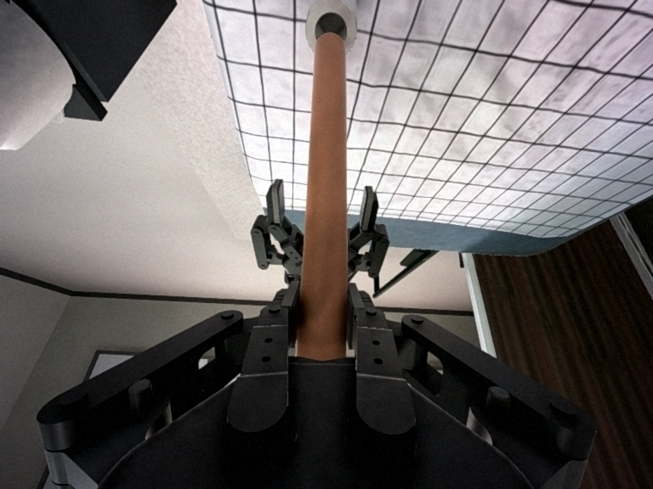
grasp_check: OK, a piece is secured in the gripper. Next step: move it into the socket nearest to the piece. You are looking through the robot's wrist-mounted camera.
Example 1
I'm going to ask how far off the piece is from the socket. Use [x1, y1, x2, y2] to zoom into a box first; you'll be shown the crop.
[250, 0, 400, 150]
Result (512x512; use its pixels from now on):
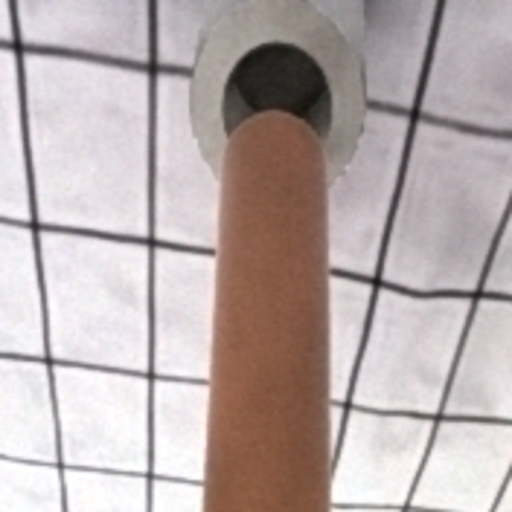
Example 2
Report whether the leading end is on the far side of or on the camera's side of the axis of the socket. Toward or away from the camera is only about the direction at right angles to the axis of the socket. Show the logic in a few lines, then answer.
Leading end at (274,167), socket at (277,112)
Gap along the axis ≈ 17.1 mm
Pushed straight in, it lands at (276,131)
Its miss has a component of 19.0 px away from the camera
Scale that way ≈ 4.83 px/mm
Offset = 19.0 / 4.83 = 3.9 mm
Final answer: far side
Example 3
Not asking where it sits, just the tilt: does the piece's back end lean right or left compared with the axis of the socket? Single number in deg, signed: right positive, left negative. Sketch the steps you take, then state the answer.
Leading end at (274,167)
50 mm back along its center line: (269,320)
If it were straight, that would be at (265,291)
The difference has a component of 5.8 px right
At about 4.6 px/mm, that's 5.8 / 4.6 = 1.3 mm
Its back end leans asin(1.3 / 50) = 1° that way, so its leading end points left
Final answer: 1
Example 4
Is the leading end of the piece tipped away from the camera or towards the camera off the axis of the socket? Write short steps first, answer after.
If it were straight, the piece would be seen about 25° from end-on
It's seen about 32° from end-on
Its back end leans 32 - 25 = 7° away from the camera, so its leading end points towards the camera
Final answer: towards
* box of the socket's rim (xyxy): [221, 42, 332, 175]
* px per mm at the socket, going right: 4.1
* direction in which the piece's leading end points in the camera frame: [0.03, -0.94, 0.33]
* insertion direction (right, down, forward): [0.04, -0.89, 0.46]
